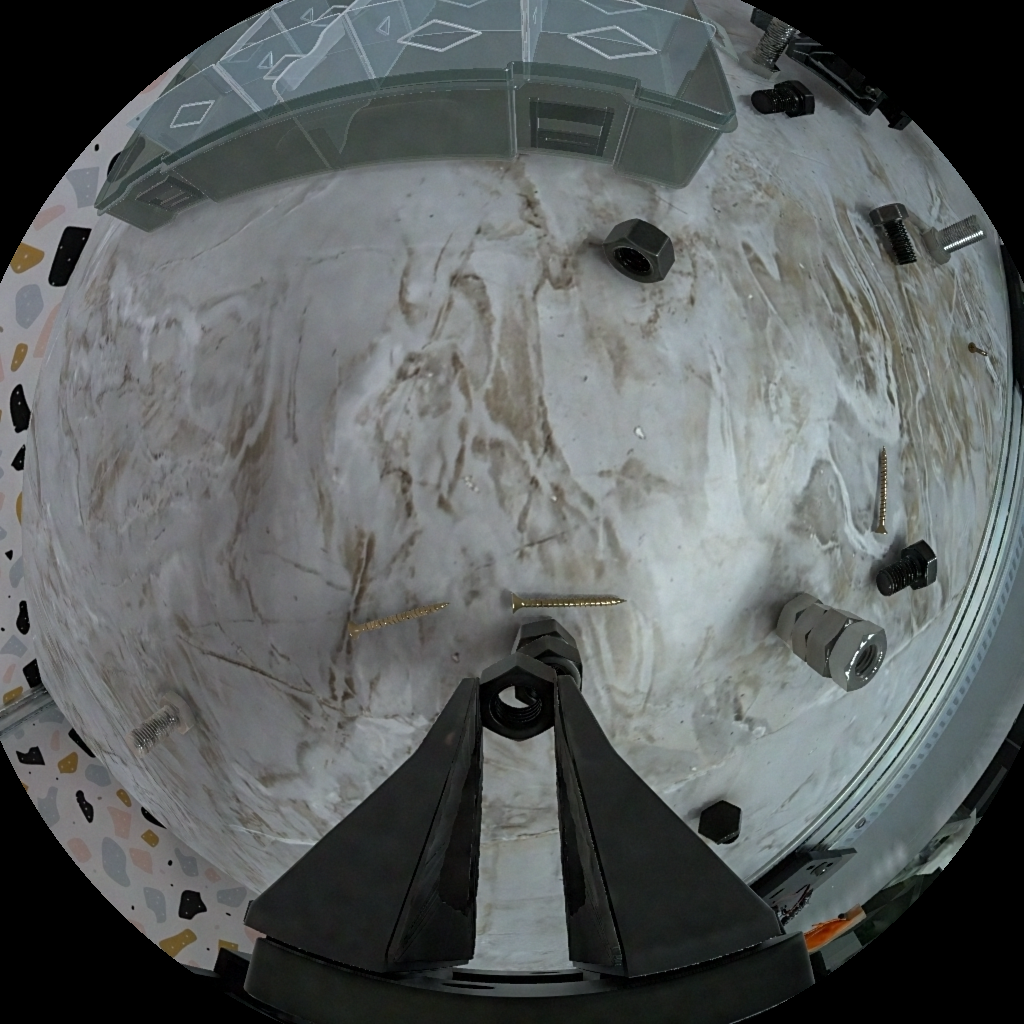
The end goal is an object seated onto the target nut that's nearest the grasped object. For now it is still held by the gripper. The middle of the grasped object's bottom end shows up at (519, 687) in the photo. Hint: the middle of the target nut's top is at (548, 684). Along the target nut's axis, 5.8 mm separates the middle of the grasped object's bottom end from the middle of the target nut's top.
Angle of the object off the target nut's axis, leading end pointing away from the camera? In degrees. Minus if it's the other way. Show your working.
Leading end at (519, 687)
10 mm back along its center line: (518, 704)
If it were straight, that would be at (518, 707)
The difference has a component of 3.4 px toward the camera
At about 2.93 px/mm, that's 3.4 / 2.93 = 1.2 mm
Its rear end leans asin(1.2 / 10) = 7° that way, so its leading end points away from the camera
So: 7

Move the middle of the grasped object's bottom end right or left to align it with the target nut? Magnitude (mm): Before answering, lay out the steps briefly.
Leading end at (519, 687), target nut at (548, 684)
Gap along the axis ≈ 5.8 mm
Pushed straight on, it lands at (519, 677)
Its miss has a component of 28.7 px left
Scale that way ≈ 3.31 px/mm
Offset = 28.7 / 3.31 = 8.7 mm
So: 8.7 mm right

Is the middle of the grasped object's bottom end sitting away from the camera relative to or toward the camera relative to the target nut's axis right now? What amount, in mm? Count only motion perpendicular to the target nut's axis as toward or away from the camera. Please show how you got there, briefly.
Leading end at (519, 687), target nut at (548, 684)
Gap along the axis ≈ 5.8 mm
Pushed straight on, it lands at (519, 677)
Its miss has a component of 7.4 px toward the camera
Scale that way ≈ 2.7 px/mm
Offset = 7.4 / 2.7 = 2.7 mm
So: 2.7 mm toward

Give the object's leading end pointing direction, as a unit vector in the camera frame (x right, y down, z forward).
[0.04, -0.01, 1.00]

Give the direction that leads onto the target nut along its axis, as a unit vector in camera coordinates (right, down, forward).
[0.04, -0.13, 0.99]

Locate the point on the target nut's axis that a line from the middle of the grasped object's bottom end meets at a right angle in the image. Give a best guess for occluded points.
(549, 694)
